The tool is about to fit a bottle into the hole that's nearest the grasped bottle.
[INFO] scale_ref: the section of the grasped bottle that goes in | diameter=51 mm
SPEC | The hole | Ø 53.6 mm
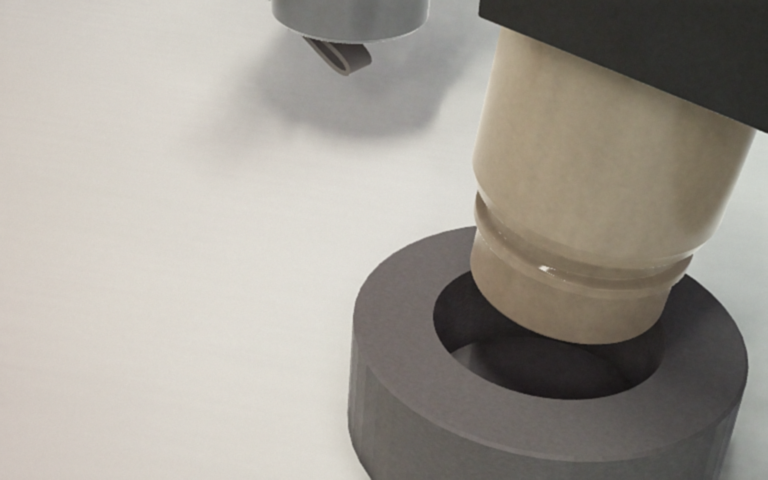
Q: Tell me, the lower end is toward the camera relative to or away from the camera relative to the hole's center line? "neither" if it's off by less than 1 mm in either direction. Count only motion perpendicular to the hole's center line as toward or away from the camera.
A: away
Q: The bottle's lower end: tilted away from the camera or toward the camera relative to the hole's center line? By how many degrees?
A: 4° away
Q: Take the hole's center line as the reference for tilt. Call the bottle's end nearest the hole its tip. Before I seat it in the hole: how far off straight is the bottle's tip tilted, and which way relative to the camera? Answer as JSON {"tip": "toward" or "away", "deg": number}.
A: {"tip": "away", "deg": 4}
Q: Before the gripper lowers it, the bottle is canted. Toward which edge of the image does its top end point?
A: Right
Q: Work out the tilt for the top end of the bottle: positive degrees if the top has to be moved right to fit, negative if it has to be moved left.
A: -6°
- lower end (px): (566, 277)
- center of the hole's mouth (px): (549, 324)
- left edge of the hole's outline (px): (434, 304)
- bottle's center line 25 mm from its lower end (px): (592, 192)
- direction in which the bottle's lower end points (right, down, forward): [-0.14, 0.79, 0.60]
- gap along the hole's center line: 4.1 mm
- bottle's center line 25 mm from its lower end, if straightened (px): (582, 186)
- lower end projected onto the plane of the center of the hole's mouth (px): (564, 292)
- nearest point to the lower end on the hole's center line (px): (551, 309)
